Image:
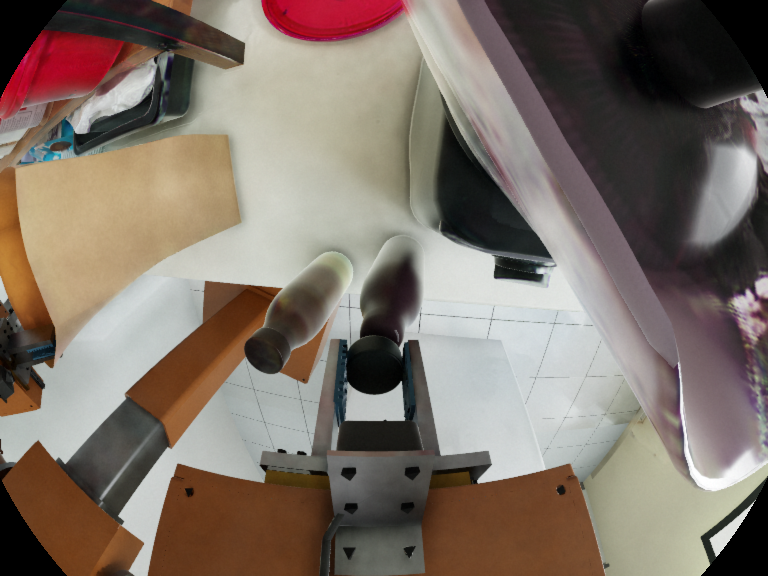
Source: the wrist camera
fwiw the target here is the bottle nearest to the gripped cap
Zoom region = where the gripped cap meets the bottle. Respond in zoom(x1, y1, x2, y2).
zoom(330, 310, 430, 410)
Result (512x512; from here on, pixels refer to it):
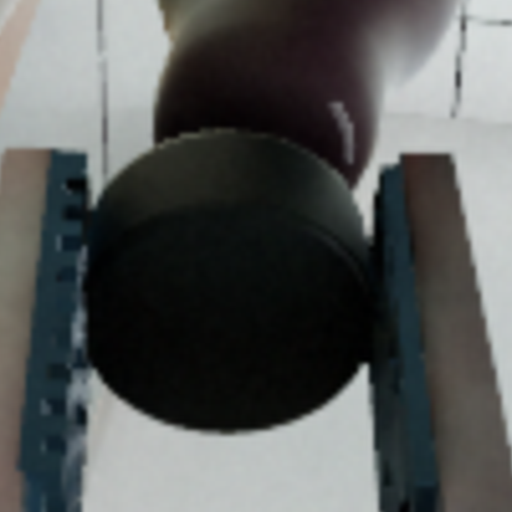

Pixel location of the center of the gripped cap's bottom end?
(226, 246)

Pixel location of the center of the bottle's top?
(255, 159)

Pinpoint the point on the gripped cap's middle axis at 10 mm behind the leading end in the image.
(227, 301)

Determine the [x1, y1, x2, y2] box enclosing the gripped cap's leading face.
[86, 128, 366, 352]

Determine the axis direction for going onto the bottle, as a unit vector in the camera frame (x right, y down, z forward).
[0.13, -0.39, 0.91]

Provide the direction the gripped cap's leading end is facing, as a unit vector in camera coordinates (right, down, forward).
[-0.04, -0.38, 0.92]

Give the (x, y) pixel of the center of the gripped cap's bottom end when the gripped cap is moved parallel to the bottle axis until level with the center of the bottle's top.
(238, 204)

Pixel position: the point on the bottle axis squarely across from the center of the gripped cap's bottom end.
(244, 201)

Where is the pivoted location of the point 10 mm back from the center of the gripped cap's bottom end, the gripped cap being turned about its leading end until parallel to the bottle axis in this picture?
(211, 301)

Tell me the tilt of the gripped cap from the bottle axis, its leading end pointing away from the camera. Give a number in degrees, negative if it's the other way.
2.8

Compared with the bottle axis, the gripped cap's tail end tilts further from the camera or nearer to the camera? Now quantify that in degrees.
2.8° nearer

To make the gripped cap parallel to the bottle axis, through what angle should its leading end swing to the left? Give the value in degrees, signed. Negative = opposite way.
-9.5

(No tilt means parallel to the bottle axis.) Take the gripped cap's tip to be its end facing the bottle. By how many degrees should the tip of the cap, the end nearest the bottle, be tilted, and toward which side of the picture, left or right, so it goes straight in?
9.5° to the right

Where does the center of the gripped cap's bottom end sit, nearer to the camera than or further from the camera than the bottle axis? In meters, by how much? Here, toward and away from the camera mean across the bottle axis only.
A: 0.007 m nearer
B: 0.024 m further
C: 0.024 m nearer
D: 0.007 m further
D

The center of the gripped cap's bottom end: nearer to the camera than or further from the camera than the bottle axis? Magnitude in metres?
0.007 m further
